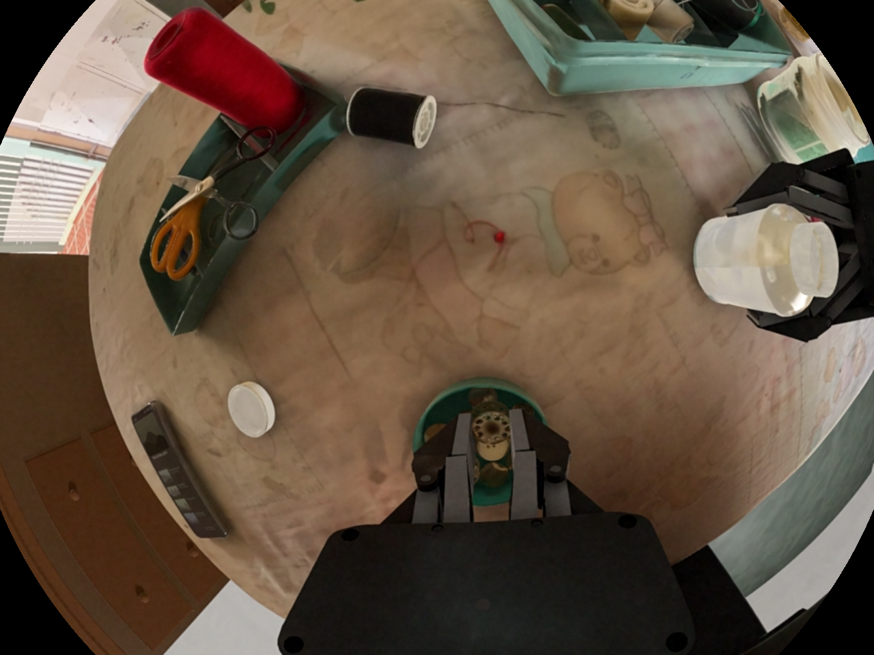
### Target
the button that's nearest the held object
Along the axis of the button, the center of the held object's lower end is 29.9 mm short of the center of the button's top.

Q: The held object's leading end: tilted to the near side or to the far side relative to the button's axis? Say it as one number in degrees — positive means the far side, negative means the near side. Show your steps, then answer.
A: If it were straight, the held object would be seen about 23° from end-on
It's seen about 35° from end-on
Its back end leans 35 - 23 = 12° to the far side, so its leading end points to the near side
Final answer: -12
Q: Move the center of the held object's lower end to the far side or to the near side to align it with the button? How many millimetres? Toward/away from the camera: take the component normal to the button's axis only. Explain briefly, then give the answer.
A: Leading end at (490, 416), button at (482, 398)
Gap along the axis ≈ 29.9 mm
Pushed straight on, it lands at (489, 397)
Its miss has a component of 0.8 px to the near side
Scale that way ≈ 1.53 px/mm
Offset = 0.8 / 1.53 = 0.5 mm
Final answer: 0.5 mm to the far side
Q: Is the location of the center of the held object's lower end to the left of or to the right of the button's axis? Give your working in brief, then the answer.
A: Leading end at (490, 416), button at (482, 398)
Gap along the axis ≈ 29.9 mm
Pushed straight on, it lands at (489, 397)
Its miss has a component of 7.3 px right
Scale that way ≈ 1.64 px/mm
Offset = 7.3 / 1.64 = 4.5 mm
Final answer: Right
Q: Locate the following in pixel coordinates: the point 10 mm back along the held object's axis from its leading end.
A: (490, 428)
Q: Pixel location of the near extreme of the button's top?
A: (482, 384)
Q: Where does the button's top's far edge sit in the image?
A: (482, 412)
